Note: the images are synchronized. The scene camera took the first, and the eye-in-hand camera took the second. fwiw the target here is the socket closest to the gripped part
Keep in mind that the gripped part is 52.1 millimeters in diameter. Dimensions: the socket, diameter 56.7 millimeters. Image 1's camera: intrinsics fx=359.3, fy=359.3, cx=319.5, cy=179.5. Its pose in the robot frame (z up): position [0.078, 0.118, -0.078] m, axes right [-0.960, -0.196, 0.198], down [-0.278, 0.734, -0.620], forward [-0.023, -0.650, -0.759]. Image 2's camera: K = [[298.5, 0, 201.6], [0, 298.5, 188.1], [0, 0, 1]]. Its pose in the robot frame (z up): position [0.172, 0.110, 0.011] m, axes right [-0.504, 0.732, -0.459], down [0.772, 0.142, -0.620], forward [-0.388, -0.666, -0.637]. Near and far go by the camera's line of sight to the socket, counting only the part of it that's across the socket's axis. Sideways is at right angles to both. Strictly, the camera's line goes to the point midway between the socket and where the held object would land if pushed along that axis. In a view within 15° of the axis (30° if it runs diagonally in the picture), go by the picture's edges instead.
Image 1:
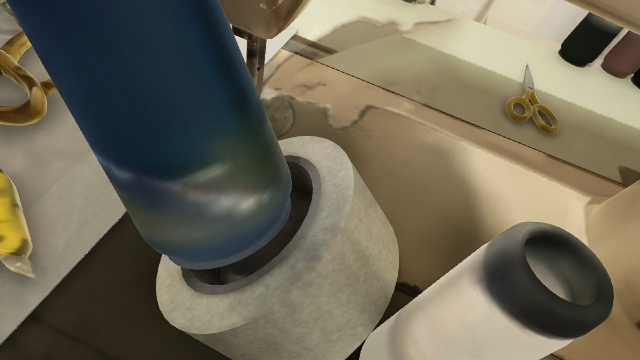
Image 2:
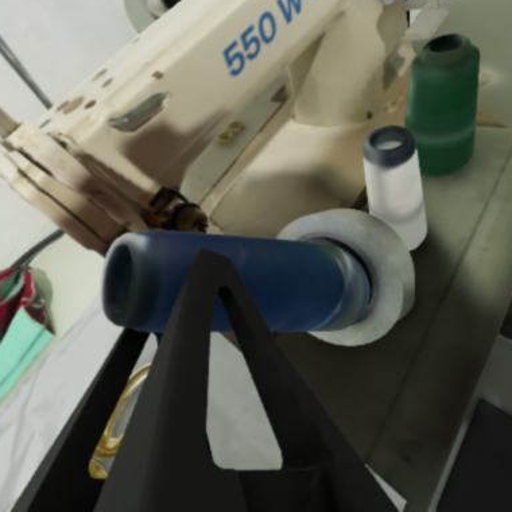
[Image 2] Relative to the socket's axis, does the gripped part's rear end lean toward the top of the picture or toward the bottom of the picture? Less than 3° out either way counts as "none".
Up

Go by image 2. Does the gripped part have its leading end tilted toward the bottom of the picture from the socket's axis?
Yes

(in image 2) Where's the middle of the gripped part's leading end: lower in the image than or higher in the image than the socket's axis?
Lower

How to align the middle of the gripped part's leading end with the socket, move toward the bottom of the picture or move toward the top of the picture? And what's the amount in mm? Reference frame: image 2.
1.1 mm up

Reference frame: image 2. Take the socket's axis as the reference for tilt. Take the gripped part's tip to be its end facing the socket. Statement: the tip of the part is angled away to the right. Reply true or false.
true

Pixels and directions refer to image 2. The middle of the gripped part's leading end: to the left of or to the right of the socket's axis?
Right

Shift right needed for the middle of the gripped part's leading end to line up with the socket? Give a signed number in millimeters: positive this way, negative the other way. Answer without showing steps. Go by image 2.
-6.6
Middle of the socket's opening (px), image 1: [247, 216]
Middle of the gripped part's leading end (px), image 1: [228, 219]
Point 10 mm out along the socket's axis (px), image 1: [231, 199]
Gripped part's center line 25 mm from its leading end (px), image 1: [200, 160]
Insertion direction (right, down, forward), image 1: [0.48, 0.65, 0.59]
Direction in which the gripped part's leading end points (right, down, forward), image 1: [0.23, 0.81, 0.54]
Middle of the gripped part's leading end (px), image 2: [332, 285]
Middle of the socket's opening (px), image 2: [325, 278]
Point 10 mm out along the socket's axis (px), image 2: [320, 282]
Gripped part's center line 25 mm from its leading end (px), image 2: [310, 284]
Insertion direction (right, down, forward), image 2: [0.68, -0.04, 0.74]
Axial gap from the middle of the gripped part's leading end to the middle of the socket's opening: 7.3 mm
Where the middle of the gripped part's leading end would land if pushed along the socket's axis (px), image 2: [336, 282]
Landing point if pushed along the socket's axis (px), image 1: [241, 230]
